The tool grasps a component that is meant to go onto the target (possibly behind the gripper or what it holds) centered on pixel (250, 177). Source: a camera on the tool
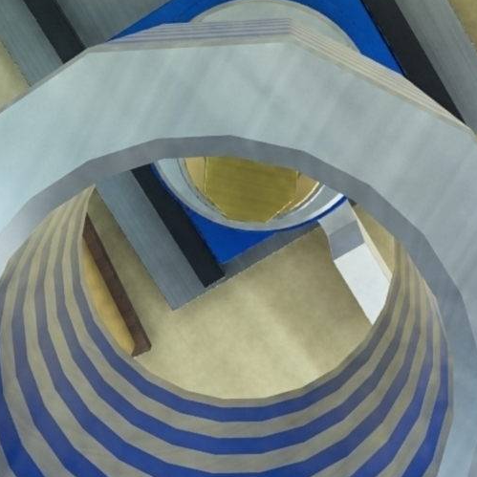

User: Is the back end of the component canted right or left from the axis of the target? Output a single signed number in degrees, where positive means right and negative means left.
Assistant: -1
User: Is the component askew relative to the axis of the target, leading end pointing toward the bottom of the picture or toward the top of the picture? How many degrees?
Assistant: 1° up
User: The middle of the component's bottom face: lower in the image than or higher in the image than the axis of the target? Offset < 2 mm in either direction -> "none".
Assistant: Lower
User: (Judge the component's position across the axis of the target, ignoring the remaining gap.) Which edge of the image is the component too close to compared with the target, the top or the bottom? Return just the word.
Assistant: bottom
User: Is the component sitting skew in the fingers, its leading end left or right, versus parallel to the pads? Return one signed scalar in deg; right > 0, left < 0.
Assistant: +1
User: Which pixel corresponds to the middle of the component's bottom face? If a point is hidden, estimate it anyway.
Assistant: (237, 248)
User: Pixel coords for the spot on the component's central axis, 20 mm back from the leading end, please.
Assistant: (227, 301)
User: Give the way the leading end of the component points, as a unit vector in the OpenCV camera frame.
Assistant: [0.09, -0.23, 0.97]
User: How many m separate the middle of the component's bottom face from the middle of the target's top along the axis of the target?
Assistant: Can't tell exactly from nearly end-on: roughly 0.0140 to 0.0290 m. A side view would help.
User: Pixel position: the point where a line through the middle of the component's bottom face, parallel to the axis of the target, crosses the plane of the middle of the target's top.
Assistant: (243, 208)
